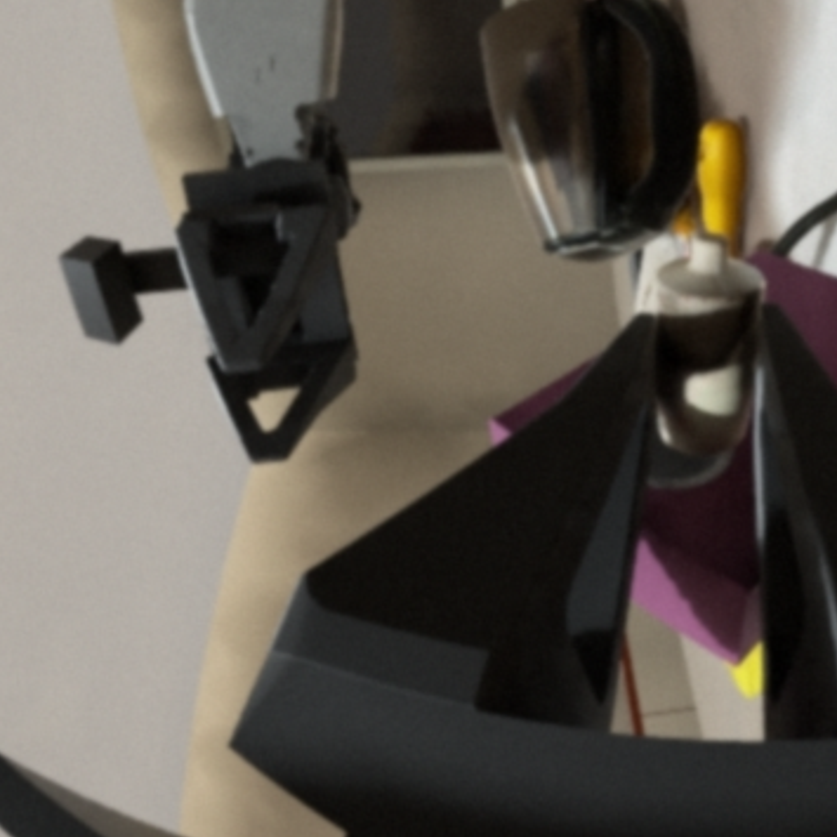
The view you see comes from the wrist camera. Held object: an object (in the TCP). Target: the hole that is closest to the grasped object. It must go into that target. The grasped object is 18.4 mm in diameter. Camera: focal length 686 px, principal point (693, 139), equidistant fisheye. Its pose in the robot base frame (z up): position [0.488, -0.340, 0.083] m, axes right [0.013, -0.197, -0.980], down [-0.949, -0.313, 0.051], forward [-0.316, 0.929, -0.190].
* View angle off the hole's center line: 45 degrees
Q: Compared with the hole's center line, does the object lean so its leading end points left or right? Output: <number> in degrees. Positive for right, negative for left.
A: -1
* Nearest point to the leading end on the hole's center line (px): (671, 430)
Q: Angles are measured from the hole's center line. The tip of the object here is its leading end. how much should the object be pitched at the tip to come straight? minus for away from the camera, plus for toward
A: -7°
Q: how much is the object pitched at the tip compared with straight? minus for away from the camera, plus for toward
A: +7°
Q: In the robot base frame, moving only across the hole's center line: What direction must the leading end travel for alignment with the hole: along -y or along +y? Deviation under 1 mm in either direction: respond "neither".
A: +y
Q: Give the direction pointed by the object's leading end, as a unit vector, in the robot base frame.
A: [-0.99, -0.10, 0.04]
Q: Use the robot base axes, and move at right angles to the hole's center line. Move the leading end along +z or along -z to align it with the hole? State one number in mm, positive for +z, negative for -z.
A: 5.4
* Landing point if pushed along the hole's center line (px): (701, 445)
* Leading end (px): (702, 432)
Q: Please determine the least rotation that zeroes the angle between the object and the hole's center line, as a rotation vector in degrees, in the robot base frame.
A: [0, -2, -6]
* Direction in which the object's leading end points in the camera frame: [-0.03, 0.98, 0.22]
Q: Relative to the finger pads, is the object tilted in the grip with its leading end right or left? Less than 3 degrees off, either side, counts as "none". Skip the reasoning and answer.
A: none
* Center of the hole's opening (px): (671, 443)
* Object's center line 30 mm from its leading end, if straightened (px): (706, 296)
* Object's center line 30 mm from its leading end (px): (708, 286)
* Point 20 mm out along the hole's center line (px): (671, 360)
